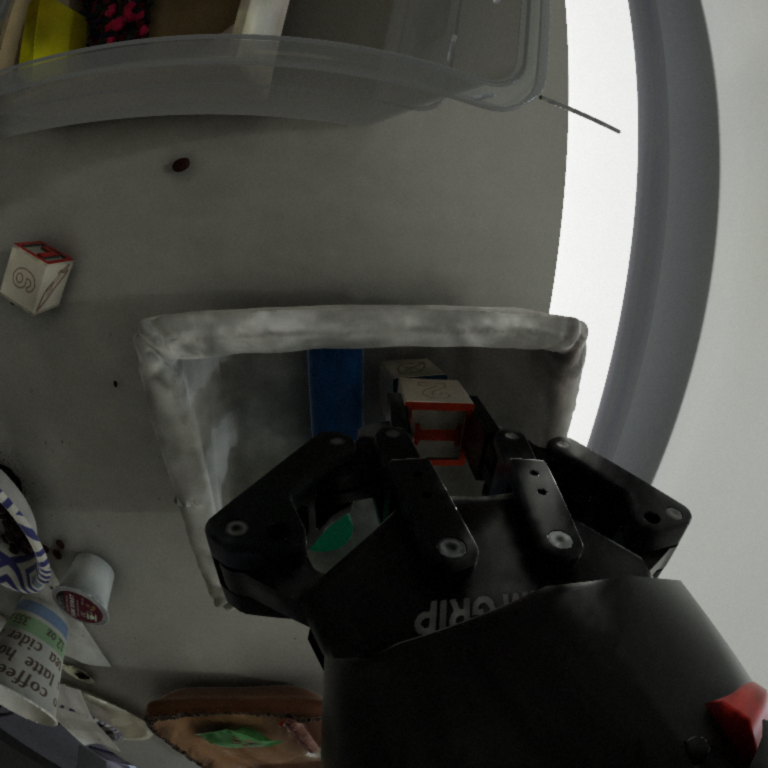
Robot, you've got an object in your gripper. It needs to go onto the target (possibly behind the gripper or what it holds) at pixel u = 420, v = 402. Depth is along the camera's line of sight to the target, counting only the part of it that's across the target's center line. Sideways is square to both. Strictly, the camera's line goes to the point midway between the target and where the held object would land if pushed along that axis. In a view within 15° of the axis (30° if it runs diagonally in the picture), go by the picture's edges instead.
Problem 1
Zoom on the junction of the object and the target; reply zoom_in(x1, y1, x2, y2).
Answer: zoom_in(340, 330, 480, 470)
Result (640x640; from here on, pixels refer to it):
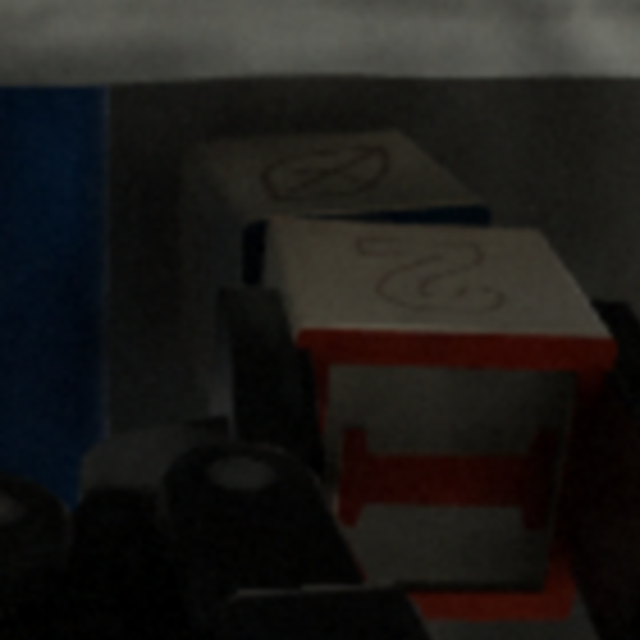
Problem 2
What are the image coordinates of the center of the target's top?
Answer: (366, 333)
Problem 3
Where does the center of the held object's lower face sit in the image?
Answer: (393, 354)
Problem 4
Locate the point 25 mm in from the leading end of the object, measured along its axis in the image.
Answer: (431, 462)
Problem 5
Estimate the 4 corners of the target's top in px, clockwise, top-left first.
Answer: (243, 222), (494, 201), (477, 432), (239, 462)
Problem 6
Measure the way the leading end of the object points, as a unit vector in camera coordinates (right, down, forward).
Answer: [-0.04, -0.35, 0.94]
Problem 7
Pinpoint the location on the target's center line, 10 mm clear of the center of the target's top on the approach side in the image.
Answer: (396, 369)
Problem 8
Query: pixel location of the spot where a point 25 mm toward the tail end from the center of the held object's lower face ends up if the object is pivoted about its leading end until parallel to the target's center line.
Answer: (483, 462)
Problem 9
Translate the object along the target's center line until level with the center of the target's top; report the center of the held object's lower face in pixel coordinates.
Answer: (350, 304)
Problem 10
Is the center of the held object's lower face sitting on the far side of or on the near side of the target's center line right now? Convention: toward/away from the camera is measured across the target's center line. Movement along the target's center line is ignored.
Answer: near side
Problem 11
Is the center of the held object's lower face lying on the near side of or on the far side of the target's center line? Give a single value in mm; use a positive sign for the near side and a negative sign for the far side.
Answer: 4.3
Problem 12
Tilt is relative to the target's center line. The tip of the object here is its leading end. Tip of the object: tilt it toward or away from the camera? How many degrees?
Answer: Toward, 8°
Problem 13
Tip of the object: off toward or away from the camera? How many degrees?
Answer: Away, 8°
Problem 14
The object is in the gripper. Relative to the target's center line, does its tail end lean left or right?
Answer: left
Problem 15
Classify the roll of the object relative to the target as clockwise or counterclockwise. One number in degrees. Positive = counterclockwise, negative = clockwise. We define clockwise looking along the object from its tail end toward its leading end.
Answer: -3
